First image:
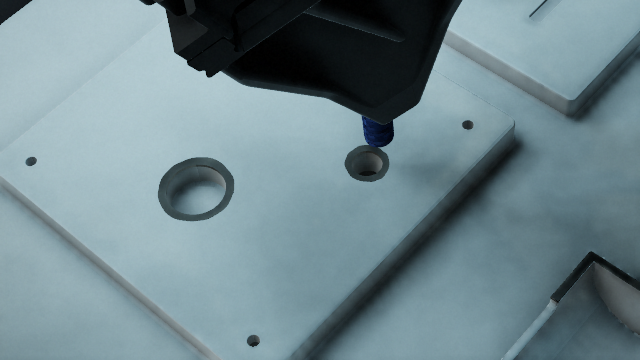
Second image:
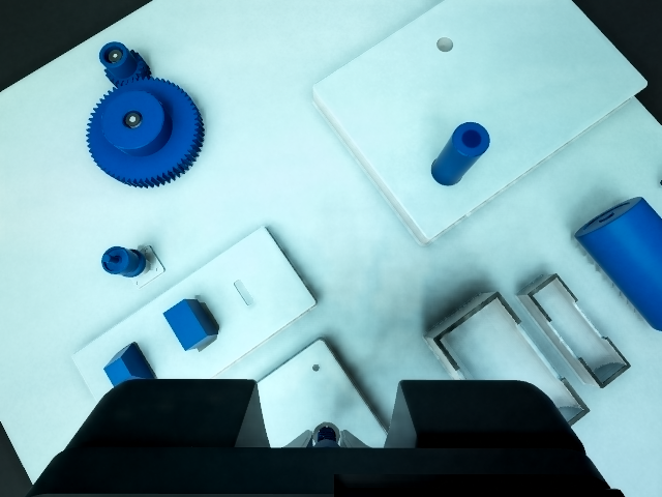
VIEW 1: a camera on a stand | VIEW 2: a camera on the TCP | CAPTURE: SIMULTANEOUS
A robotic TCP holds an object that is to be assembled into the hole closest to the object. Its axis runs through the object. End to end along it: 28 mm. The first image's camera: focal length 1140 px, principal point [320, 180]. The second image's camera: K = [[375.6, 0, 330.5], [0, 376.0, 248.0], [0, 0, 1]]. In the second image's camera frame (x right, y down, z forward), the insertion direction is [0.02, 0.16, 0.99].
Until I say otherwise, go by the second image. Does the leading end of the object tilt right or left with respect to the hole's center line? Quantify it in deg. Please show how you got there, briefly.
Leading end at [326, 436]
10 mm back along its center line: [326, 445]
If it were straight, that would be at [326, 443]
The difference has a component of 0.5 px right
At about 2.37 px/mm, that's 0.5 / 2.37 = 0.2 mm
Its tail end leans asin(0.2 / 10) = 1° that way, so its leading end points left
Final answer: 1 deg left
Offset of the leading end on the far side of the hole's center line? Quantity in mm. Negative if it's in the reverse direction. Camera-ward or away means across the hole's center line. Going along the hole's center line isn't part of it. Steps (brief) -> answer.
The second image: leading end at [326, 436], hole at [326, 436]
The first image: leading end at [379, 135], hole at [367, 163]
Let g be the gap along the axis, d the offset away from the second image's camera, and s the offset to the right in the second image
s ≈ 0.0 mm
In the second image it looks 0.0 mm out along the axis: 0.29 g + 0.96 d = 0.0
In the first image it looks 7.5 mm out along the axis: 0.58 g - 0.09 d - 0.81 s = 7.5
Solving: g = 12.4 mm, d = -3.7 mm
Final answer: -3.7
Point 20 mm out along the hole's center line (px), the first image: [364, 120]
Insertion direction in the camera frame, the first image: [0.07, 0.57, 0.82]
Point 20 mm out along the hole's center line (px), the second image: [325, 451]
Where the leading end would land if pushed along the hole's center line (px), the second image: [327, 427]
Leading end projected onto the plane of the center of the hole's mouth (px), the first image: [380, 161]
